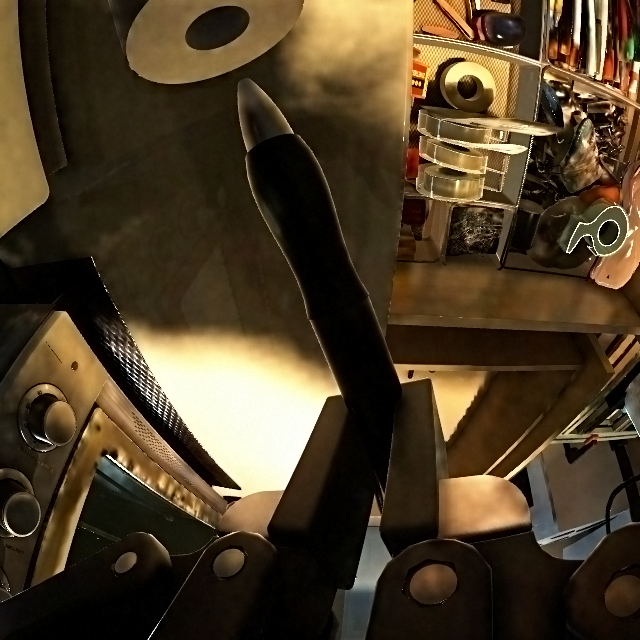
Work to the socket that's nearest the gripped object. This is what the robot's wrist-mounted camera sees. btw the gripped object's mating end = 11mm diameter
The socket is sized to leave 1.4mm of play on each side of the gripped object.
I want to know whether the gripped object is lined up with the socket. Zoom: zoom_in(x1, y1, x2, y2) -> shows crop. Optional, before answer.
zoom_in(70, 0, 400, 330)
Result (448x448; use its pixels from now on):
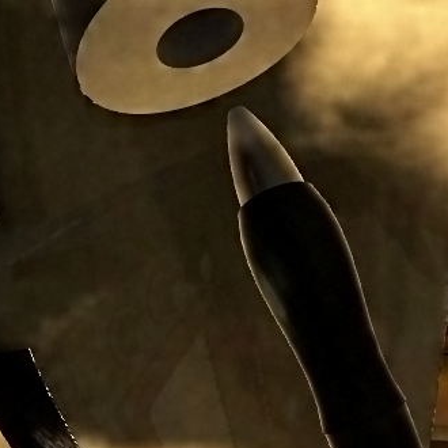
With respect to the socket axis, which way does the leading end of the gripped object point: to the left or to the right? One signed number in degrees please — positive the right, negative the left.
+2.1
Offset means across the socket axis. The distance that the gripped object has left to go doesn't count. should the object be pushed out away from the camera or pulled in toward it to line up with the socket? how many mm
pulled in toward the camera, 2 mm
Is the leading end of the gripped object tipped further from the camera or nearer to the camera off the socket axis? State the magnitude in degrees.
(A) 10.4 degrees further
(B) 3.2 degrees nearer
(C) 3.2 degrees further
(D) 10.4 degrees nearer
C
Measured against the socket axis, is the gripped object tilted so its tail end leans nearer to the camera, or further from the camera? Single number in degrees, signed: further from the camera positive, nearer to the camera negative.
-3.2
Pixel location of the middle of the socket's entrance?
(200, 39)
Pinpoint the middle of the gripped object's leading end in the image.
(236, 110)
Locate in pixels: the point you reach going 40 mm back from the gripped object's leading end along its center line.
(339, 359)
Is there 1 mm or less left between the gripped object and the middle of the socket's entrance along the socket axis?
no
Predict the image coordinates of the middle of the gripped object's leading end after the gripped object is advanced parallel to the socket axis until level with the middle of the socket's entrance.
(204, 46)
